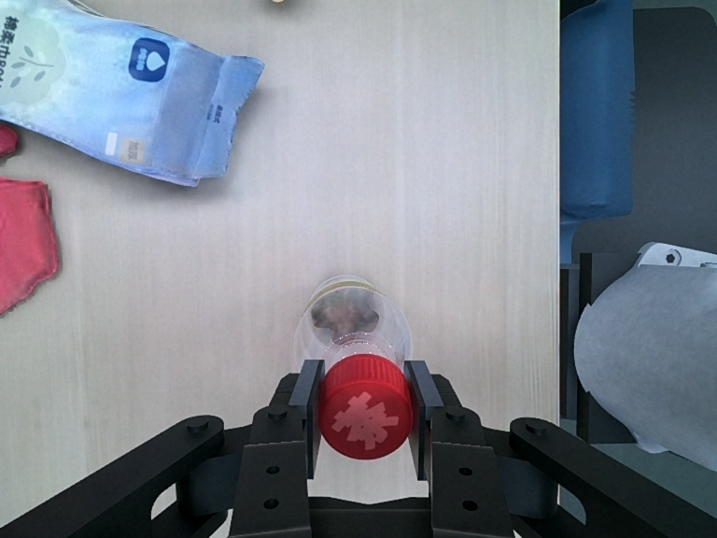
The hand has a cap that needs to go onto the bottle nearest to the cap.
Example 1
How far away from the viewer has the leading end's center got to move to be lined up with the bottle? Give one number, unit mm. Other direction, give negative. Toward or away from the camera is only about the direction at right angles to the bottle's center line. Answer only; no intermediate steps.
+0.7
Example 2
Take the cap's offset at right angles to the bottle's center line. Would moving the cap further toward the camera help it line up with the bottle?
No
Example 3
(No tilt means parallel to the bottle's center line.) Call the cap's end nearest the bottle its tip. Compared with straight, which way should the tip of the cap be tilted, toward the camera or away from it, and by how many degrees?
Away from the camera, 13°
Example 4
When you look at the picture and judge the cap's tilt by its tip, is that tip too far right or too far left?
The tip is too far right.
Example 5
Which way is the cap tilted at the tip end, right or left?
Right
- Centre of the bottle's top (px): (362, 385)
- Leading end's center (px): (364, 392)
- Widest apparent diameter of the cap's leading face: 88 px
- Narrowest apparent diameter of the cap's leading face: 77 px
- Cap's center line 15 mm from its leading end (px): (365, 420)
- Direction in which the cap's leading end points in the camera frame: [0.00, -0.27, 0.96]
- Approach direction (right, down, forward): [-0.05, -0.03, 1.00]
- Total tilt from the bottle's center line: 14°
